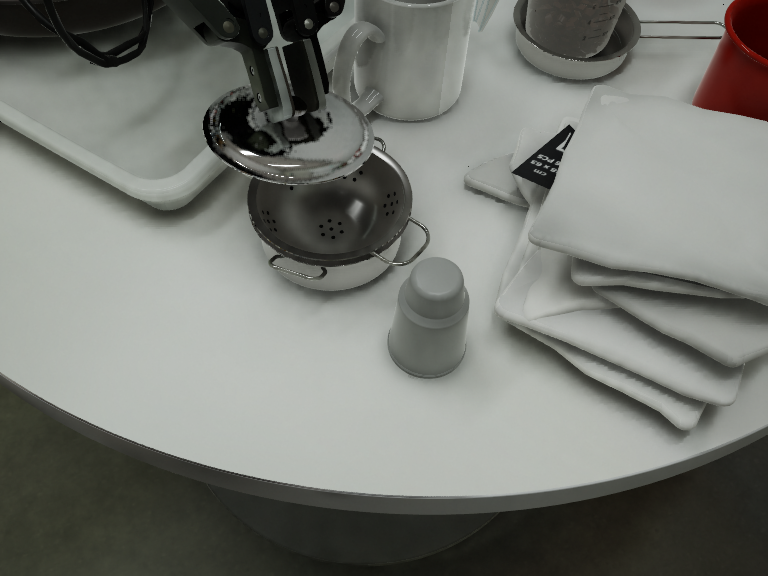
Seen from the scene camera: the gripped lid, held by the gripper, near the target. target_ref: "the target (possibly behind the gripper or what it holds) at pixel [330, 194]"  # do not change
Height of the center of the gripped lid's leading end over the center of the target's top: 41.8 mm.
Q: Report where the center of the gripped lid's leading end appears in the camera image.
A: (289, 130)

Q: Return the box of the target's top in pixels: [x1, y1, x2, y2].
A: [247, 135, 412, 260]

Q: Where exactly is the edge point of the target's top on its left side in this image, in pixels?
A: (246, 198)

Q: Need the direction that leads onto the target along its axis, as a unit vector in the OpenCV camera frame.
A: [-0.04, 0.57, 0.82]

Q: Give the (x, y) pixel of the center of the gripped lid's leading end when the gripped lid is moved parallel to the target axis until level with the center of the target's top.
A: (294, 180)

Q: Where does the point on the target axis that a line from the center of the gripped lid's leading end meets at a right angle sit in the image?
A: (328, 144)

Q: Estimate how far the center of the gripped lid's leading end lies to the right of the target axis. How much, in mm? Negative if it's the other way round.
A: -21

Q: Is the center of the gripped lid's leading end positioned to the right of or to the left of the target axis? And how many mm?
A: 21 mm left

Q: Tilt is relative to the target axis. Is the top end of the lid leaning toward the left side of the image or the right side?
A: Right side

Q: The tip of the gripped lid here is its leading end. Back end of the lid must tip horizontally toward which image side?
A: Left

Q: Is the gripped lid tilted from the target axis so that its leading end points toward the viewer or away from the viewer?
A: Toward

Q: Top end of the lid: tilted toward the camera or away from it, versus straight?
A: Away

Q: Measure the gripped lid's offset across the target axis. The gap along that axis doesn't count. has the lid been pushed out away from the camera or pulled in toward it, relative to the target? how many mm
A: pushed out away from the camera, 12 mm

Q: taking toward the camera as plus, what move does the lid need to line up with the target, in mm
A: +12 mm

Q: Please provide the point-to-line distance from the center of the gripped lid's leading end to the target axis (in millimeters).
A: 25
